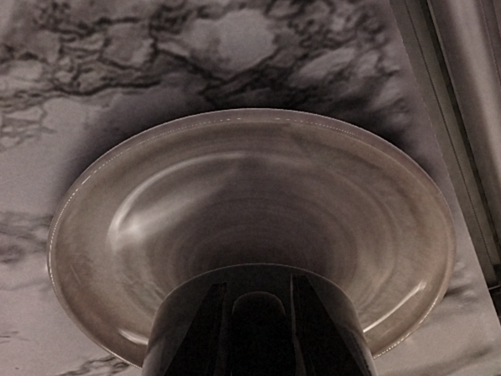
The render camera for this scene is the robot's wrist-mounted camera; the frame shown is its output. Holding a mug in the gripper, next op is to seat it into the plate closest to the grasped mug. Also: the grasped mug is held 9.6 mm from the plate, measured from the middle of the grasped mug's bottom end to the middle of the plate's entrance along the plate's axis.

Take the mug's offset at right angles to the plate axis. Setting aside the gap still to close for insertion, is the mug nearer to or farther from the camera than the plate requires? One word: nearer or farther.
farther
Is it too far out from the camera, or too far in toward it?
Too far out from the camera, 8.9 mm.
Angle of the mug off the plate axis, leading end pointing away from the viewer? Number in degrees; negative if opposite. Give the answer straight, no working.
-4
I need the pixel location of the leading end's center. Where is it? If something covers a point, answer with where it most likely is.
(254, 320)
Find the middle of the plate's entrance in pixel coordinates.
(252, 289)
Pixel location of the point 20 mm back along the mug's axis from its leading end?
(257, 368)
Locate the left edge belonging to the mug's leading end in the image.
(160, 324)
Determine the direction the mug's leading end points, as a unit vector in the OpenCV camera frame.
[-0.02, -0.56, 0.83]
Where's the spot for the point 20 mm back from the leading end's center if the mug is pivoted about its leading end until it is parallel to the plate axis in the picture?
(256, 367)
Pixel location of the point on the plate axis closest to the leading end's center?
(252, 308)
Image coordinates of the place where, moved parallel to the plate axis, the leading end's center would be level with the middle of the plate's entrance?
(253, 301)
